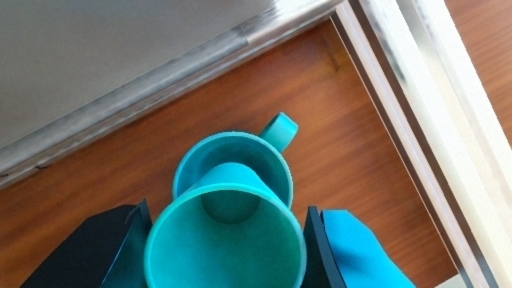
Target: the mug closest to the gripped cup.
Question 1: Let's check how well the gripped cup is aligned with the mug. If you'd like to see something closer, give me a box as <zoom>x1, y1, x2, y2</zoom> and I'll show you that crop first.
<zoom>120, 70, 320, 270</zoom>
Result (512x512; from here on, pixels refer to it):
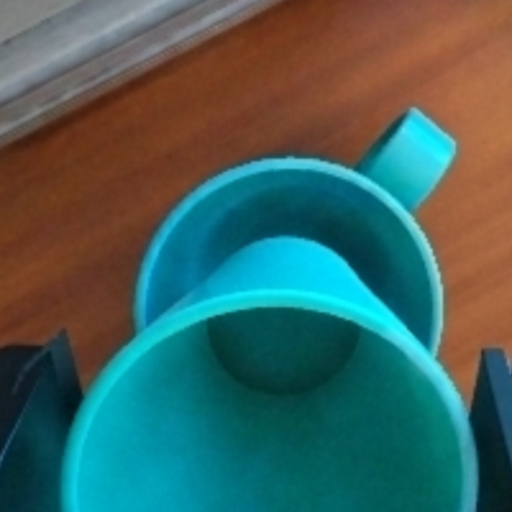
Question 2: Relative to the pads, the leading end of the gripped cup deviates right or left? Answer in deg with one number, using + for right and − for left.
-0.6
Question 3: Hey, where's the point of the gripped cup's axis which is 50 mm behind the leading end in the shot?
[275, 476]
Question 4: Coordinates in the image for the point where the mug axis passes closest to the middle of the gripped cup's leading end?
[290, 319]
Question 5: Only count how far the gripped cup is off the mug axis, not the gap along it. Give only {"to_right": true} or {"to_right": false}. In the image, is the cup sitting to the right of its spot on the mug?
{"to_right": false}
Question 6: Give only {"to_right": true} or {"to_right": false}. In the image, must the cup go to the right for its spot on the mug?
{"to_right": true}
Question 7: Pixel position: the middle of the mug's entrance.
[291, 313]
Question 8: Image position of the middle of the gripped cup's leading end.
[284, 316]
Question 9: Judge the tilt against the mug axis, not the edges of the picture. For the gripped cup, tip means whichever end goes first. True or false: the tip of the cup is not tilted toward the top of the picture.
False
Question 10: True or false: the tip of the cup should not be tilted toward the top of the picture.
True
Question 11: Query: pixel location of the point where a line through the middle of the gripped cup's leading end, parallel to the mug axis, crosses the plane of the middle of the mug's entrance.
[285, 310]
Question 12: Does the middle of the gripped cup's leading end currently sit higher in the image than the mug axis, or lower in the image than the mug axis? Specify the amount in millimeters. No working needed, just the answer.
higher, 1 mm
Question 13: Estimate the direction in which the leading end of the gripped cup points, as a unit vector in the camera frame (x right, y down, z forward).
[-0.08, -0.14, 0.99]
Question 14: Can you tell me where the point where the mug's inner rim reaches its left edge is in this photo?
[143, 315]
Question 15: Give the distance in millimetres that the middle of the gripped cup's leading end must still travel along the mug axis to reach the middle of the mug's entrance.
Unclear from nearly end-on: about 0 to 13 mm. A look from the side would settle it.
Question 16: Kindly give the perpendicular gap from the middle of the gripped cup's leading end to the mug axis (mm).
1 mm
